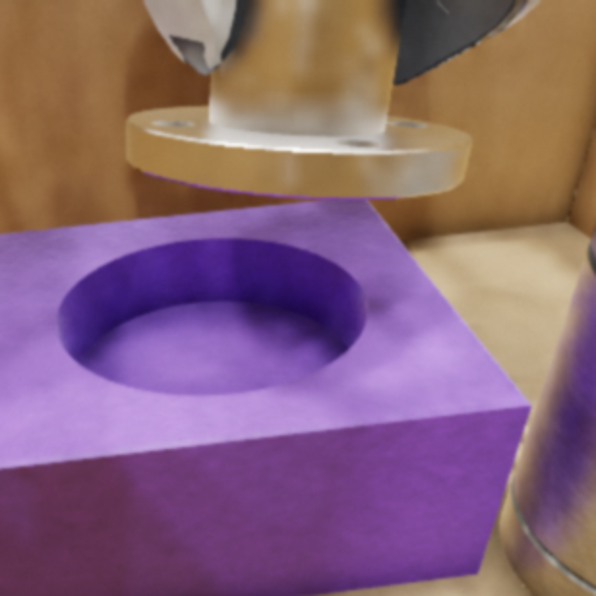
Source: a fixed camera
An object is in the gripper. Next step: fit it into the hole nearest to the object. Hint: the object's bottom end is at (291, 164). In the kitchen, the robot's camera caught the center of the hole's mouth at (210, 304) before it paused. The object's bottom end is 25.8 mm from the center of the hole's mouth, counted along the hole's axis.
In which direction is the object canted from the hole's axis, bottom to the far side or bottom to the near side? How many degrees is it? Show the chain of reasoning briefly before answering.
If it were straight, the object would be seen about 71° from end-on
It's seen about 81° from end-on
Its back end leans 81 - 71 = 10° to the far side, so its bottom points to the near side
So: 10° to the near side

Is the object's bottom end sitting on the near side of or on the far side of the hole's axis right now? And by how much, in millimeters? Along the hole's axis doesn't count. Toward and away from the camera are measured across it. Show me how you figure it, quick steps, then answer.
Bottom at (291, 164), hole at (210, 304)
Gap along the axis ≈ 25.8 mm
Pushed straight in, it lands at (286, 303)
Its miss has a component of 0.5 px to the near side
Scale that way ≈ 2.58 px/mm
Offset = 0.5 / 2.58 = 0.2 mm
So: 0.2 mm to the near side

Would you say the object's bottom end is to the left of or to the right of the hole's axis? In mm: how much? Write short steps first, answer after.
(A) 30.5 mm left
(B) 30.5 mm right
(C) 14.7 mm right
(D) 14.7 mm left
Bottom at (291, 164), hole at (210, 304)
Gap along the axis ≈ 25.8 mm
Pushed straight in, it lands at (286, 303)
Its miss has a component of 76.9 px right
Scale that way ≈ 5.22 px/mm
Offset = 76.9 / 5.22 = 14.7 mm
So: C
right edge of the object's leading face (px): (458, 172)
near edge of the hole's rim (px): (203, 395)
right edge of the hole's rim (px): (367, 300)
